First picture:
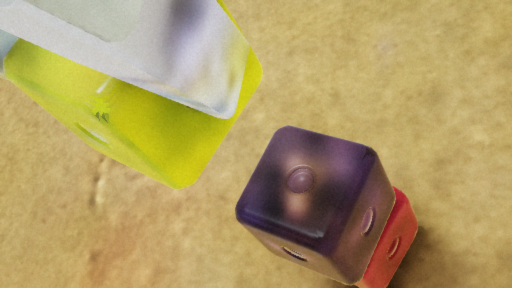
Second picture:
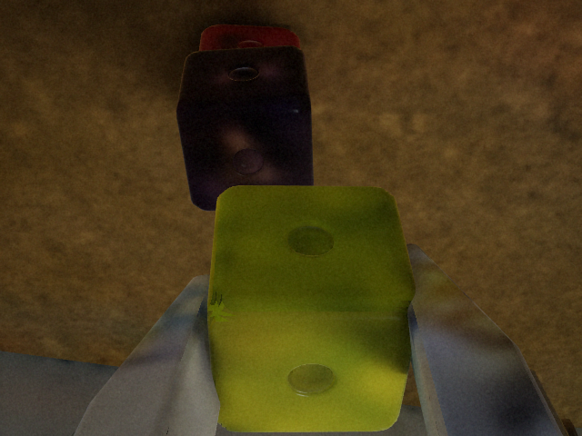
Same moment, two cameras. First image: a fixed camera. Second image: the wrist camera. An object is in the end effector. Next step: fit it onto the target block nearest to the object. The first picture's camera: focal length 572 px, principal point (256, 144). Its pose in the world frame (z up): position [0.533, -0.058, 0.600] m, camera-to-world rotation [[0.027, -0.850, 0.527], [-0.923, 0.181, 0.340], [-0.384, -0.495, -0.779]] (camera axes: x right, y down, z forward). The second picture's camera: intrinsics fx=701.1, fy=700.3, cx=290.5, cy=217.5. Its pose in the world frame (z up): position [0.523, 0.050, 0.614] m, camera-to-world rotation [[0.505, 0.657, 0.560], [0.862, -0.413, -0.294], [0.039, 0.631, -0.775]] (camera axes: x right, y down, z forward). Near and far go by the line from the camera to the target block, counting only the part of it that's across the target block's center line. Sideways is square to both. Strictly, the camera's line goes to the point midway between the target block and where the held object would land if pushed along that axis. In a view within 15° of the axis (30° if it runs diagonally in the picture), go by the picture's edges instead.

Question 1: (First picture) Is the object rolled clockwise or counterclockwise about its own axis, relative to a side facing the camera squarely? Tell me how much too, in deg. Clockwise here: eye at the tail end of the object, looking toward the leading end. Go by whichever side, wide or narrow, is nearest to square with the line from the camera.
counterclockwise, 20°
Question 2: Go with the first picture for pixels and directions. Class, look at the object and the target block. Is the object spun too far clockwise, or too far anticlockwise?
clockwise
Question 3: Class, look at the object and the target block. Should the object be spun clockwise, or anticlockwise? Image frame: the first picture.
anticlockwise
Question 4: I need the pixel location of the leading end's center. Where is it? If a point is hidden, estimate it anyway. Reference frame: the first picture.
(178, 113)
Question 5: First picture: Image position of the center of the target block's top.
(300, 180)
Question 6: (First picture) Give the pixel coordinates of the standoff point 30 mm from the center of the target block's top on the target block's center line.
(262, 128)
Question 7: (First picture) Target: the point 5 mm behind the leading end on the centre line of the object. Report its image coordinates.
(168, 101)
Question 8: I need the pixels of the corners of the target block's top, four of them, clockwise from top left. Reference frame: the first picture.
(278, 120), (374, 145), (326, 250), (229, 212)
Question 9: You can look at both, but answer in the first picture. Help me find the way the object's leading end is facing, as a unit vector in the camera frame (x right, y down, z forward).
[0.37, 0.50, 0.78]
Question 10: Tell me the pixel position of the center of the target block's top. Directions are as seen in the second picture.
(248, 162)
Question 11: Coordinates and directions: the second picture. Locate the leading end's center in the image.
(303, 246)
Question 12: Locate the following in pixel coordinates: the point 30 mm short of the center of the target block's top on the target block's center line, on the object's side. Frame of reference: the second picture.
(247, 233)
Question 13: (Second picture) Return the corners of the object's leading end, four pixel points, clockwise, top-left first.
(219, 180), (393, 181), (374, 302), (224, 301)
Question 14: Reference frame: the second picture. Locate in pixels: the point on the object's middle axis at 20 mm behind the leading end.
(307, 315)
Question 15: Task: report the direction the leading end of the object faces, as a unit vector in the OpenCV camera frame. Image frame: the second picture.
[-0.03, -0.64, 0.77]
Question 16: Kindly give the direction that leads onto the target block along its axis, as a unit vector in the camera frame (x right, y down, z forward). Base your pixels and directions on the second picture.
[-0.04, -0.63, 0.77]
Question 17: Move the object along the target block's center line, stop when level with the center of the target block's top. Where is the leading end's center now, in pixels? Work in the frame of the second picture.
(294, 131)
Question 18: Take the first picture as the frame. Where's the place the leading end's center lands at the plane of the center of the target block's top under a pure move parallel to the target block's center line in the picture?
(252, 193)
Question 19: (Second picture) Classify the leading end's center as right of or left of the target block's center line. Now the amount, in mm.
right, 12.6 mm
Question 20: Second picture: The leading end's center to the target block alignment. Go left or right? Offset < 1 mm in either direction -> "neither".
left
